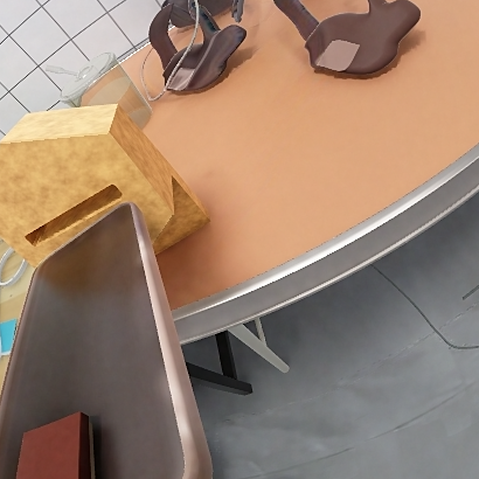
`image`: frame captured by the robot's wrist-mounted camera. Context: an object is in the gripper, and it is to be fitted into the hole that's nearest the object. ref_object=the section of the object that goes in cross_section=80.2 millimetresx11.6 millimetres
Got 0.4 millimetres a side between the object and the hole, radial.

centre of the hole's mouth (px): (70, 219)
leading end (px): (85, 237)
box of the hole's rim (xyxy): [23, 183, 125, 247]
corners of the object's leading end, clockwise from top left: (41, 258), (122, 201), (133, 214), (53, 270)
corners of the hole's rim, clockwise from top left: (23, 236), (113, 183), (125, 197), (35, 247)
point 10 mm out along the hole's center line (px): (66, 228)
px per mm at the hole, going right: 1.5
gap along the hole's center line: 13.4 mm
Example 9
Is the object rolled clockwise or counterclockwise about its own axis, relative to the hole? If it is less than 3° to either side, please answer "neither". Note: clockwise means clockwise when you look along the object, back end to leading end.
neither
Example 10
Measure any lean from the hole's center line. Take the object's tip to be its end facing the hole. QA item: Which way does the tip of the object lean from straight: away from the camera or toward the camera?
The tip leans 14° away from the camera.
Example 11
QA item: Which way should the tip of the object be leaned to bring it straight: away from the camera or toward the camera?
The tip should be leaned 14° toward the camera.
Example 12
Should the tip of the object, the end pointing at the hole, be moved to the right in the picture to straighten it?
Yes
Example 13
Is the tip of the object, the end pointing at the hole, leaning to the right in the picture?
No
